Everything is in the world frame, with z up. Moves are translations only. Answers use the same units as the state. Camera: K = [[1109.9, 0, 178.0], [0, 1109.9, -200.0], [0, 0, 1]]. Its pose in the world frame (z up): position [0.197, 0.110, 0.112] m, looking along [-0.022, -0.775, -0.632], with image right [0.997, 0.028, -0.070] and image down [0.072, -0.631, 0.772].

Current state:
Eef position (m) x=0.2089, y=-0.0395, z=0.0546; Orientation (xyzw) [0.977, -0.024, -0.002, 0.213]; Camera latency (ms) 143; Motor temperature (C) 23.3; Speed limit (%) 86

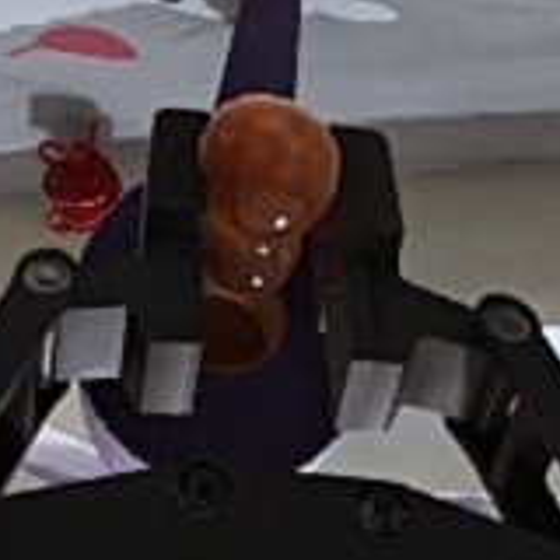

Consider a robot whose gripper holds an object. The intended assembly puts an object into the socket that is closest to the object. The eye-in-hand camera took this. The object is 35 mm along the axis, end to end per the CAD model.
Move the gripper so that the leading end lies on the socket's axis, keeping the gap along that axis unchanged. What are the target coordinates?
x=0.2080, y=-0.0395, z=0.0570
